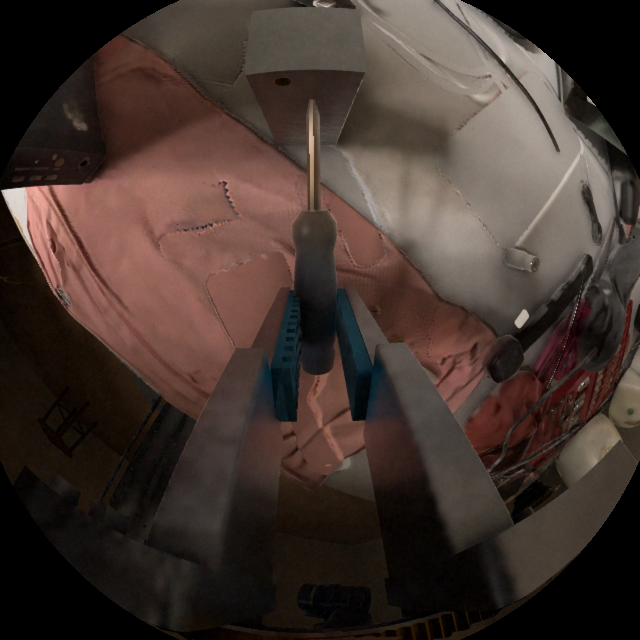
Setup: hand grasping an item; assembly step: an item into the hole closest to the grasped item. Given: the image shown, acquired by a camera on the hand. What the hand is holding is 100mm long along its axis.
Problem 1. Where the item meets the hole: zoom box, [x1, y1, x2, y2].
[220, 30, 370, 180]
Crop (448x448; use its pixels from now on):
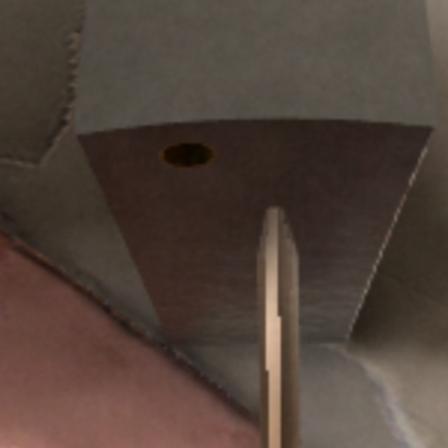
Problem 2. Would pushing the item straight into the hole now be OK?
No. Tilt the item's tail end 9° to the near side, pivoting on its leading end. Move the item 8.2 mm left and 7.5 mm to the near side. Then guide it straight in.
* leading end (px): (276, 206)
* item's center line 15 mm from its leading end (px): (278, 338)
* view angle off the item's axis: 70°
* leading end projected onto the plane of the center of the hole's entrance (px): (275, 189)
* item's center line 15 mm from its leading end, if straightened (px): (278, 333)
